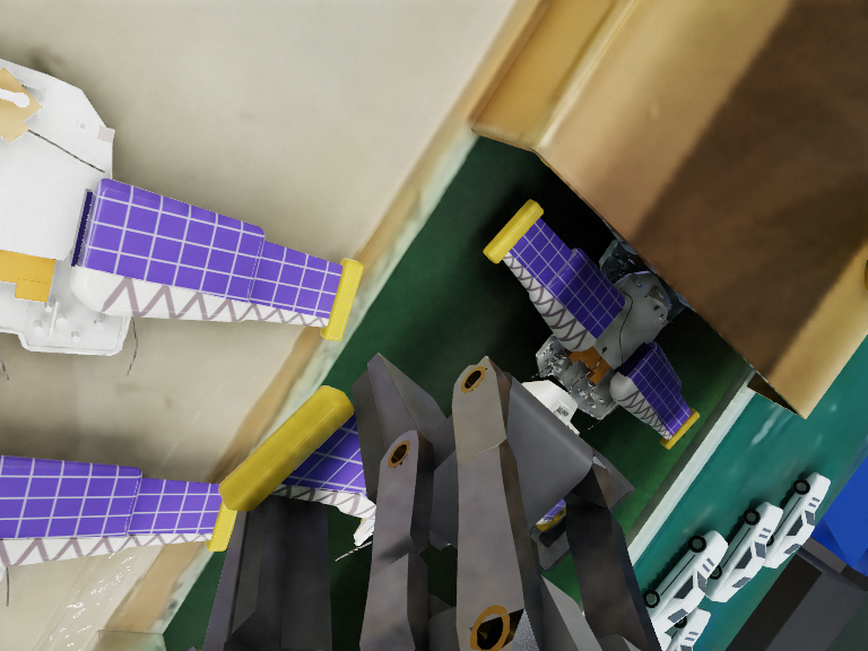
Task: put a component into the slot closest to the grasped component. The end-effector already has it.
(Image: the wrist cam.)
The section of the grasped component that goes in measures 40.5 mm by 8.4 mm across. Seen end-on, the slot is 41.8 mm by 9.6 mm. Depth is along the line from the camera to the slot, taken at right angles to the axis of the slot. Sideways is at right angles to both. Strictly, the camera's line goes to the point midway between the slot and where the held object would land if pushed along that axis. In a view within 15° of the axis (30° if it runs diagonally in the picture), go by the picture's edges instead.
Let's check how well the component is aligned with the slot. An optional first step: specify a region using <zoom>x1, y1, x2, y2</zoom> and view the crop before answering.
<zoom>510, 430, 650, 570</zoom>
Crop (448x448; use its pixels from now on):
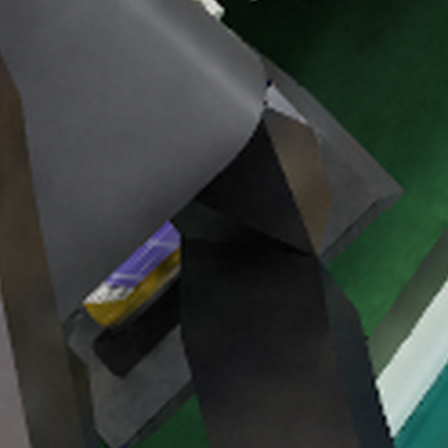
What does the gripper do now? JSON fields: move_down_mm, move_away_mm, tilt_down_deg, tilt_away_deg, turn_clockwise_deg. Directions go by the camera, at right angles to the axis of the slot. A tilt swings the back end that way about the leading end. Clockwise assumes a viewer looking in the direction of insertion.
{"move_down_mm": 8.8, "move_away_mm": 8.3, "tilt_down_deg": 6, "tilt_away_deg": 3, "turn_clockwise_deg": -2}
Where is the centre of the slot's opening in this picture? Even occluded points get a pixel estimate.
[171, 297]
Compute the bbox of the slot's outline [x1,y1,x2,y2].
[88, 212, 256, 382]
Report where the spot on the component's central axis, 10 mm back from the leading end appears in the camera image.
[161, 247]
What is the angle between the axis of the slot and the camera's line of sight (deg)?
15.9°
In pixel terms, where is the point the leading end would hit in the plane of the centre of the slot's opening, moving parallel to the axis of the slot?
[193, 244]
